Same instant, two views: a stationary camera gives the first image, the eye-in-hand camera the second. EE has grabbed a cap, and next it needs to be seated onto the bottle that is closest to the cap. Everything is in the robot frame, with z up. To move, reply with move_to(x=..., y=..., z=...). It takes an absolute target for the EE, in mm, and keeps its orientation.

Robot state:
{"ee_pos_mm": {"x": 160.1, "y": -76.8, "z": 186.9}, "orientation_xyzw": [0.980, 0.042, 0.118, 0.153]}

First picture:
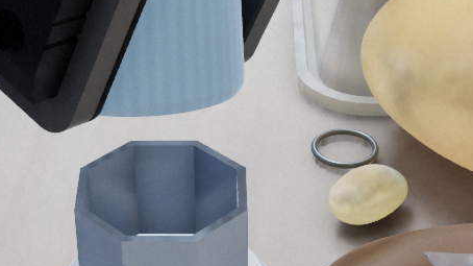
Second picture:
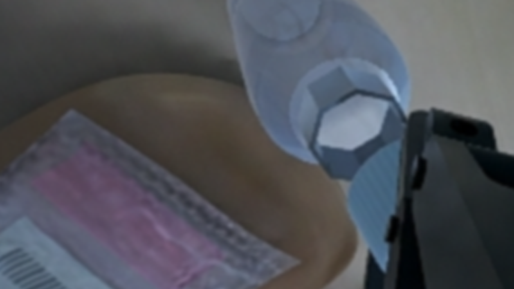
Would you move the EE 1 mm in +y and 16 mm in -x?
move_to(x=144.1, y=-75.8, z=186.9)
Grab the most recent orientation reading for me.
[0.980, 0.042, 0.118, 0.153]
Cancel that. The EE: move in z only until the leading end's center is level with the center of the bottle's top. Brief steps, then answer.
Now at {"x": 160.1, "y": -76.8, "z": 186.9}
Move by {"x": 0.0, "y": 0.0, "z": -11.2}
x: 160.1 + 0.0 = 160.1
y: -76.8 + 0.0 = -76.8
z: 186.9 - 11.2 = 175.7
Answer: move_to(x=160.1, y=-76.8, z=175.7)
